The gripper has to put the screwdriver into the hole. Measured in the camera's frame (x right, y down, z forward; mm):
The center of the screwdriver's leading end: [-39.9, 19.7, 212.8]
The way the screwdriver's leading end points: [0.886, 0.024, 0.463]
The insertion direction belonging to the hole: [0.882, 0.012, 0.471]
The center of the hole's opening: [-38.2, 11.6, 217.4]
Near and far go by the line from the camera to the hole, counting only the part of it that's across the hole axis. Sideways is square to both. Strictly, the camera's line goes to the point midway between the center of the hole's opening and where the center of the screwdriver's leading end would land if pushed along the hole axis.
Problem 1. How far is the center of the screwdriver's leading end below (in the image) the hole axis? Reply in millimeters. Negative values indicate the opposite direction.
8.4
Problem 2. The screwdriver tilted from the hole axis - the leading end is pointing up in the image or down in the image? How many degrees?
Down, 1°
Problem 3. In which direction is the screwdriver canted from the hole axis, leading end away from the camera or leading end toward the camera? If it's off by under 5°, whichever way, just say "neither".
neither
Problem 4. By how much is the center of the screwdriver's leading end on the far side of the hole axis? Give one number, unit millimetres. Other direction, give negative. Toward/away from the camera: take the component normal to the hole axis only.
-2.6
